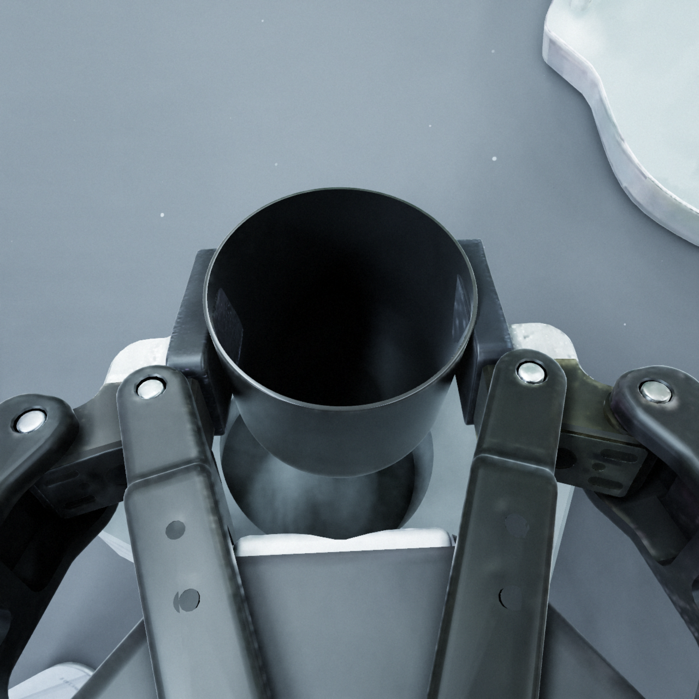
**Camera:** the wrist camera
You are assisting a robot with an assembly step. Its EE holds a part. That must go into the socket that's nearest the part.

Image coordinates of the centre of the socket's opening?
(329, 442)
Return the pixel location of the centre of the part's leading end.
(339, 402)
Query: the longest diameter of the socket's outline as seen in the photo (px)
215 px
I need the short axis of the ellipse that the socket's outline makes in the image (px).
204 px
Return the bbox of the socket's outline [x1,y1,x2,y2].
[219, 347, 433, 553]
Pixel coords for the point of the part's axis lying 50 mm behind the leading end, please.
(340, 295)
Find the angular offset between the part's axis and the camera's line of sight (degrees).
25 degrees
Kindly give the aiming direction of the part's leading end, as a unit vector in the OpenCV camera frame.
[-0.02, 0.50, 0.86]
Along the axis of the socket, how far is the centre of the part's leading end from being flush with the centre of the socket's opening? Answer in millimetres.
4.3 mm
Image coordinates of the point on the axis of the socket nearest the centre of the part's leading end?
(331, 436)
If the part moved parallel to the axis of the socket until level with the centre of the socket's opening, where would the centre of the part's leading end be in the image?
(337, 408)
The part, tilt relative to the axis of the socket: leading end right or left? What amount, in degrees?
right, 8 degrees
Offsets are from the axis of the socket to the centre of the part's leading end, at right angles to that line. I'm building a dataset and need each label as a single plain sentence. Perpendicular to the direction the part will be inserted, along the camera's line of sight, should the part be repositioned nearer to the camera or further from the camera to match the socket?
It should be repositioned nearer to the camera.
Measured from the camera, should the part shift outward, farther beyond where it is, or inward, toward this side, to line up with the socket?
Inward
